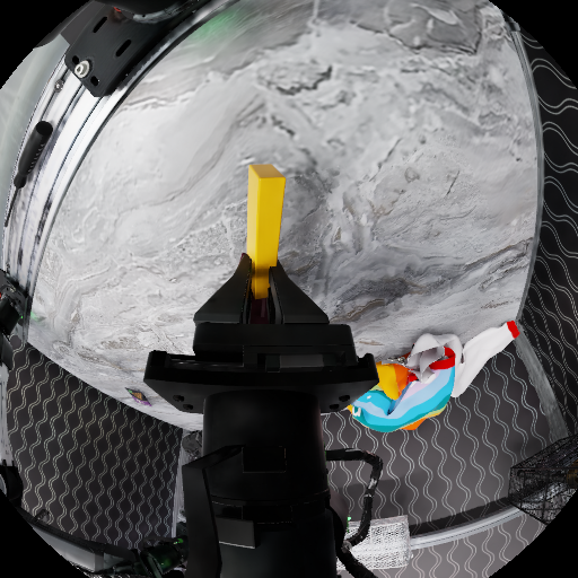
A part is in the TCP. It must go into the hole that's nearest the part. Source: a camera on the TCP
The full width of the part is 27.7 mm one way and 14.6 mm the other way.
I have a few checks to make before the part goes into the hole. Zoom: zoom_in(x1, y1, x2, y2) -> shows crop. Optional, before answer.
zoom_in(180, 150, 390, 360)
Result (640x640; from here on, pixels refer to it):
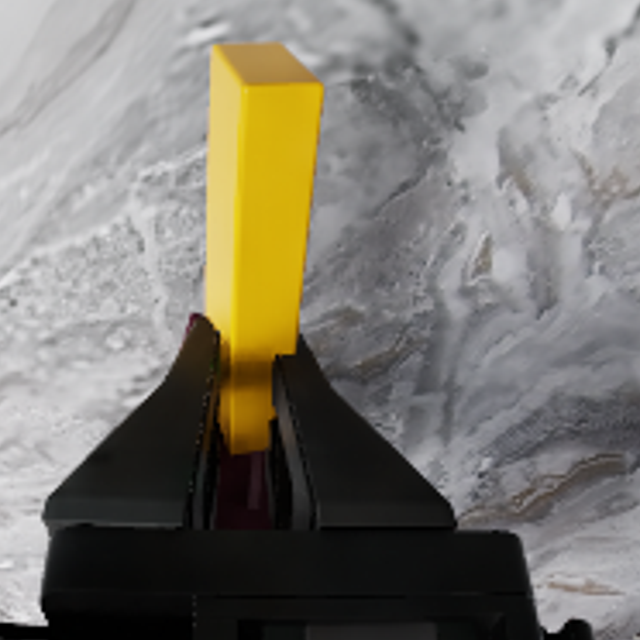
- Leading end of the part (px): [245, 413]
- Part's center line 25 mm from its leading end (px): [248, 333]
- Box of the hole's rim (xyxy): [184, 403, 264, 510]
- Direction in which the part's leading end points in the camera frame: [-0.11, 0.71, 0.70]
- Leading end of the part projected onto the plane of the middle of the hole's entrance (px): [228, 452]
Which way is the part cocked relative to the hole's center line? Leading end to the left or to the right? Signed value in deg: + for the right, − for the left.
15
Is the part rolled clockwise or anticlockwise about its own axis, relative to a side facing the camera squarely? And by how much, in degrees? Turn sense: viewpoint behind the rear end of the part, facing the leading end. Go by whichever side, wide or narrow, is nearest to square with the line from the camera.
Anticlockwise, 16°
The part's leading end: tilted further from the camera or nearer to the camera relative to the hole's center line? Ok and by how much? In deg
Further, 4°
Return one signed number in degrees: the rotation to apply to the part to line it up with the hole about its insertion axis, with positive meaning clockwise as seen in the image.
18
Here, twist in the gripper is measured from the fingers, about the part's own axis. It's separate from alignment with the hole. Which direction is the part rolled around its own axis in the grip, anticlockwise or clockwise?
Anticlockwise
